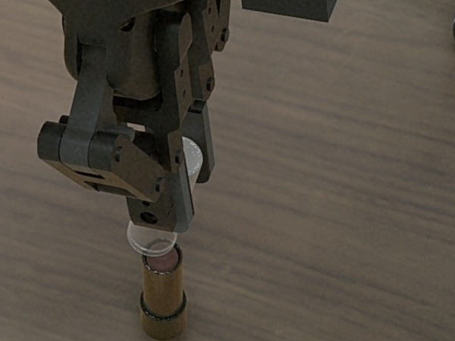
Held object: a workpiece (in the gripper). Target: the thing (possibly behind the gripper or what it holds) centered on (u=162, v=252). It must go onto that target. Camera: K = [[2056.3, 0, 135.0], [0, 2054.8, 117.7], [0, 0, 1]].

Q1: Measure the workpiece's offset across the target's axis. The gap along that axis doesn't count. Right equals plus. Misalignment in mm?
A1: -3.9 mm
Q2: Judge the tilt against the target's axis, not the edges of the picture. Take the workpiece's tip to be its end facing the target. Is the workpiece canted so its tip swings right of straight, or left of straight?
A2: Left
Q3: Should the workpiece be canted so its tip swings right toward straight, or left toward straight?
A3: Right
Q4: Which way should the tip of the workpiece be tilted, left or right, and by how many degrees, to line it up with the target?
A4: Right, 11 degrees
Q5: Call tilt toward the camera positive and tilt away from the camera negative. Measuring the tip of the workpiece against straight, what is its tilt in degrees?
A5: +6°
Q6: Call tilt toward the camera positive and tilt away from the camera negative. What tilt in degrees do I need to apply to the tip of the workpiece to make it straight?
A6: -6°
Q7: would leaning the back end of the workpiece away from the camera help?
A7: no
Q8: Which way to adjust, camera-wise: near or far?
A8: Near.
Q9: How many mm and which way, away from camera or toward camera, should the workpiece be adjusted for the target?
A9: 5.7 mm toward the camera.
